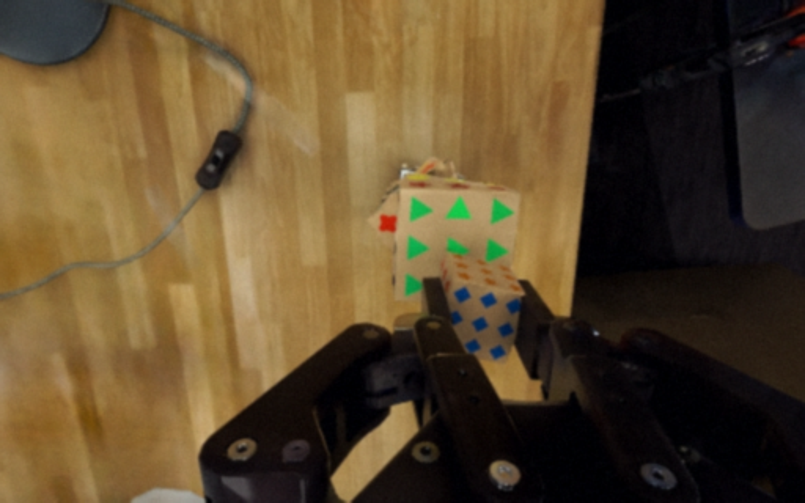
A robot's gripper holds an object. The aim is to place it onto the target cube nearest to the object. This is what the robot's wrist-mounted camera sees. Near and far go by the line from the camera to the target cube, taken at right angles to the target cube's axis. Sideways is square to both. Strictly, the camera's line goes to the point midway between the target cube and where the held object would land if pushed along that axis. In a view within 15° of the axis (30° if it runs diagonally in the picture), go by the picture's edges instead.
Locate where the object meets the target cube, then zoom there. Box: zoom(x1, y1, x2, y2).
zoom(280, 70, 580, 370)
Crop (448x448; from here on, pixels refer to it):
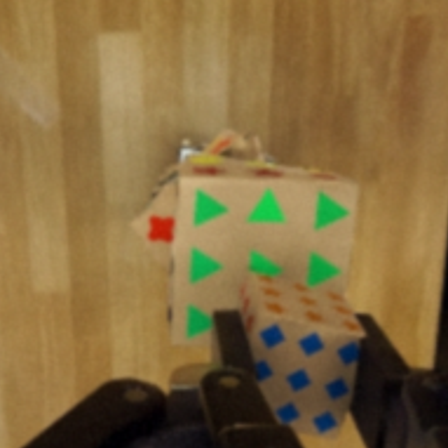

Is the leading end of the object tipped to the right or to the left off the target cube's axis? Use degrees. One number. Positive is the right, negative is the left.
0

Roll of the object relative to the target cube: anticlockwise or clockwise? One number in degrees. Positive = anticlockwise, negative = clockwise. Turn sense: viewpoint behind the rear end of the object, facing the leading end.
-12

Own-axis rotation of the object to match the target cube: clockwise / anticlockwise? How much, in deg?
12° anticlockwise

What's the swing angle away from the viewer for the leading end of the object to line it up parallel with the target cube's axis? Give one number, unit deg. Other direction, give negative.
4

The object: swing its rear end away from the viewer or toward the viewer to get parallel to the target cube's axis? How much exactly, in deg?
4° toward

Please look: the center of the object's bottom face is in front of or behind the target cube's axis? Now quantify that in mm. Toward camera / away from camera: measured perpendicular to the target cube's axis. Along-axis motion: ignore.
14 mm behind

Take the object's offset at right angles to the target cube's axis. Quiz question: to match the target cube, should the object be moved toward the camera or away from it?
Toward it

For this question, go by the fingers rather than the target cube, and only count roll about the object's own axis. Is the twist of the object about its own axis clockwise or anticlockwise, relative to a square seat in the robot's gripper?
Clockwise

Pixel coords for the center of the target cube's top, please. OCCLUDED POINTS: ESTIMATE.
(261,268)

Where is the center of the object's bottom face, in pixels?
(280,328)

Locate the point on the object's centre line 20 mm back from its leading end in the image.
(292,360)

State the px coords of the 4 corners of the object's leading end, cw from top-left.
(246,268), (346,294), (312,383), (217,360)

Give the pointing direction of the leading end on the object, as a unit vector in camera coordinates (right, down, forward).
[-0.01, -0.33, 0.94]

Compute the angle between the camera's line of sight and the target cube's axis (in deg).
16

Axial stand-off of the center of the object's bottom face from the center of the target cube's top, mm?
Unclear from this far: probably 5 to 26 mm. A closer look would settle it.

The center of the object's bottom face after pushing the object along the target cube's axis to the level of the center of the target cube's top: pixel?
(274,309)
